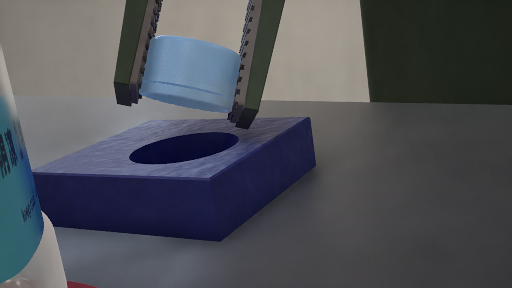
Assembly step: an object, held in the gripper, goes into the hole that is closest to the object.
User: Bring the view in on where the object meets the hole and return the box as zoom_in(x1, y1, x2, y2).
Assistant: zoom_in(90, 0, 290, 200)
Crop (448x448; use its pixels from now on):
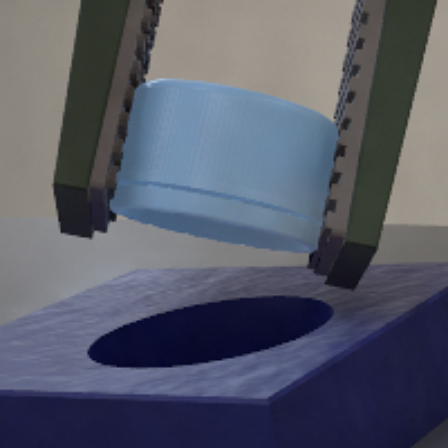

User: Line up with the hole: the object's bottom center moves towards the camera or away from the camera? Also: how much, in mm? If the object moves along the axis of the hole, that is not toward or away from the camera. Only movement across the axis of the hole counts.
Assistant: 0.2 mm towards

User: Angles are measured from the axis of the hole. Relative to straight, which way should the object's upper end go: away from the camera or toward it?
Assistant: Its upper end should go toward the camera.

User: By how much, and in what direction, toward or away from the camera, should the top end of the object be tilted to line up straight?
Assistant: 16° toward the camera
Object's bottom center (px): (214, 230)
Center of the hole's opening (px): (211, 329)
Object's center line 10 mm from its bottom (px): (227, 164)
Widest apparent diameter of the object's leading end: 214 px
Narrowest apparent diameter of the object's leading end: 21 px
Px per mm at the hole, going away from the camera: 1.6
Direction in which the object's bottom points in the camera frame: [-0.19, 0.98, -0.05]

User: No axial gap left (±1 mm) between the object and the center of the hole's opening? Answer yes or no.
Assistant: No
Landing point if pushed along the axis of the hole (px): (231, 325)
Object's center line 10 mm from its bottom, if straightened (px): (202, 164)
